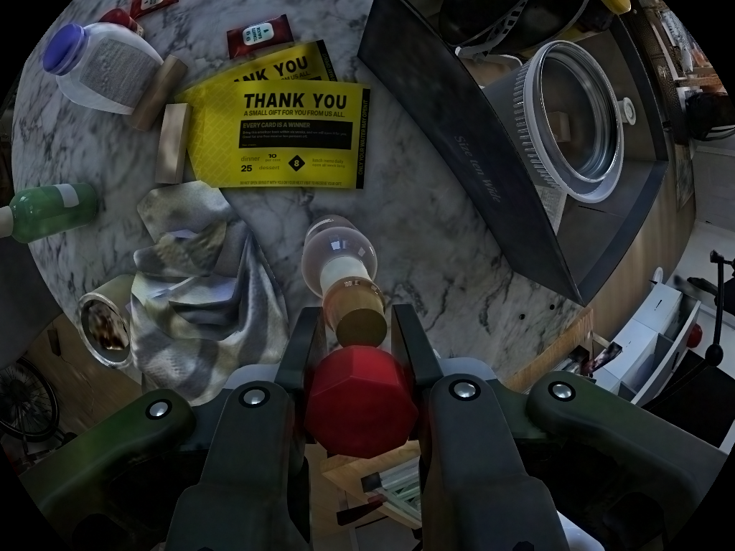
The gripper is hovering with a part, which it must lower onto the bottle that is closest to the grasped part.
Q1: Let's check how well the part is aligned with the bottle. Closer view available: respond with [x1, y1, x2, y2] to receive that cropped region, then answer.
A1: [250, 250, 440, 440]
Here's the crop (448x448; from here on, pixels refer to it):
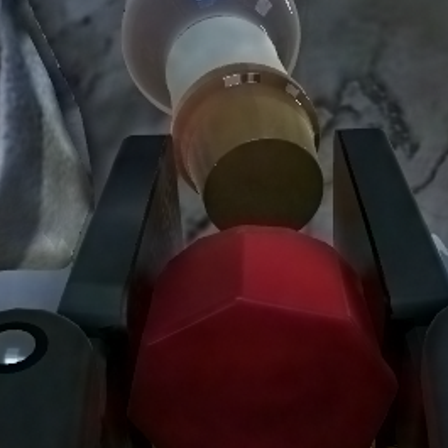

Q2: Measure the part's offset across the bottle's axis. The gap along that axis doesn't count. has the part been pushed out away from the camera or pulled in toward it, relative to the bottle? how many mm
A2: pulled in toward the camera, 2.5 mm

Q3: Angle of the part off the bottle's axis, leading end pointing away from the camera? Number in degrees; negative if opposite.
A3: 9

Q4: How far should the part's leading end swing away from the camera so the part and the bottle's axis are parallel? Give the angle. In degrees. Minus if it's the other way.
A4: -9

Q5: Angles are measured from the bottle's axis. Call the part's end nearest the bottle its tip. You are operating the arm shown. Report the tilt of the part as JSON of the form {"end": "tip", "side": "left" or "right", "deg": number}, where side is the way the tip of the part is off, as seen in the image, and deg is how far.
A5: {"end": "tip", "side": "right", "deg": 7}
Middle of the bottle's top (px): [264, 193]
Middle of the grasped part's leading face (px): [259, 322]
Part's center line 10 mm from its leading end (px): [260, 379]
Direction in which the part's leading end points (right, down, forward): [-0.03, -0.19, 0.98]
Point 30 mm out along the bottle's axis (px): [311, 325]
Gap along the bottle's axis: 29.8 mm
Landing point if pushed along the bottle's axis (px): [226, 189]
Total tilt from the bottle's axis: 11 deg
